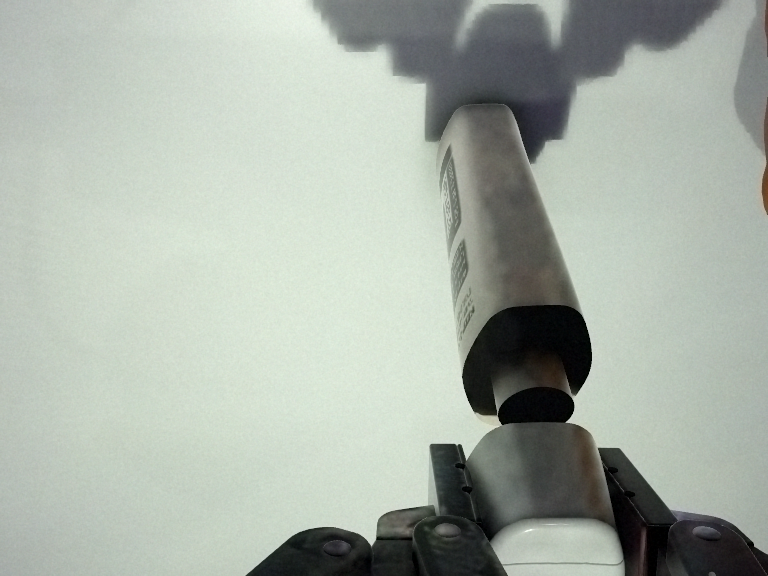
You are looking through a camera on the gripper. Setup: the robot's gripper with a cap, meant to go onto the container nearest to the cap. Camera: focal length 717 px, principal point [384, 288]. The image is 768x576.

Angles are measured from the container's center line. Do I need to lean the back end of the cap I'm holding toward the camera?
No.
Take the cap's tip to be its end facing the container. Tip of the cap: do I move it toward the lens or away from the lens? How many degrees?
Toward the lens, 5.4°
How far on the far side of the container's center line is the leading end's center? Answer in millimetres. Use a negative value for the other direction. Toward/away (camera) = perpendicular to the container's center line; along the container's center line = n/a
0.0
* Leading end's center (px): [528, 492]
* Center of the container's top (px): [536, 411]
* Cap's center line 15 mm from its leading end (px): [539, 555]
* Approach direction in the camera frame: [-0.03, -0.68, 0.73]
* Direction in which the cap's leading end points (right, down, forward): [0.00, -0.61, 0.79]
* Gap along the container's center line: 20.4 mm
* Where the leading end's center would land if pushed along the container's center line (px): [512, 416]
